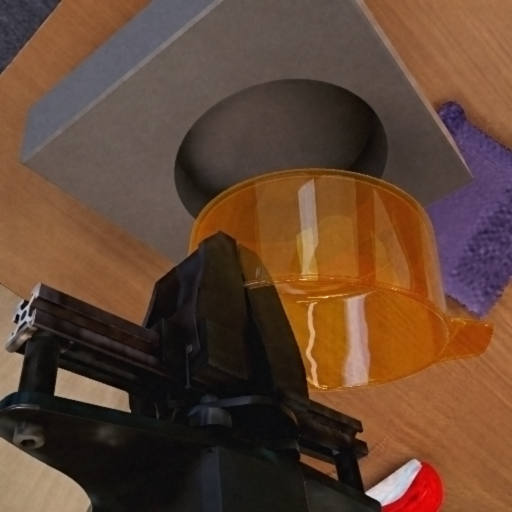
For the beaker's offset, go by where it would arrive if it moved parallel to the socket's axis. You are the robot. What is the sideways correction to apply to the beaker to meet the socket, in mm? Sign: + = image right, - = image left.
-4.1 mm
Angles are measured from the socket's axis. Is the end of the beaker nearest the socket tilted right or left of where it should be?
right
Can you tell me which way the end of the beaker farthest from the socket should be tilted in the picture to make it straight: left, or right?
Right
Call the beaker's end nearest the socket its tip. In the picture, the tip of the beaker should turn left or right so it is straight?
left
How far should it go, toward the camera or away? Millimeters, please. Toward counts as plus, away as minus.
-3.4 mm
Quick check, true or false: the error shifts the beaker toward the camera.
True
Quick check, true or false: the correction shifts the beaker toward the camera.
False
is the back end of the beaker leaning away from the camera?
yes
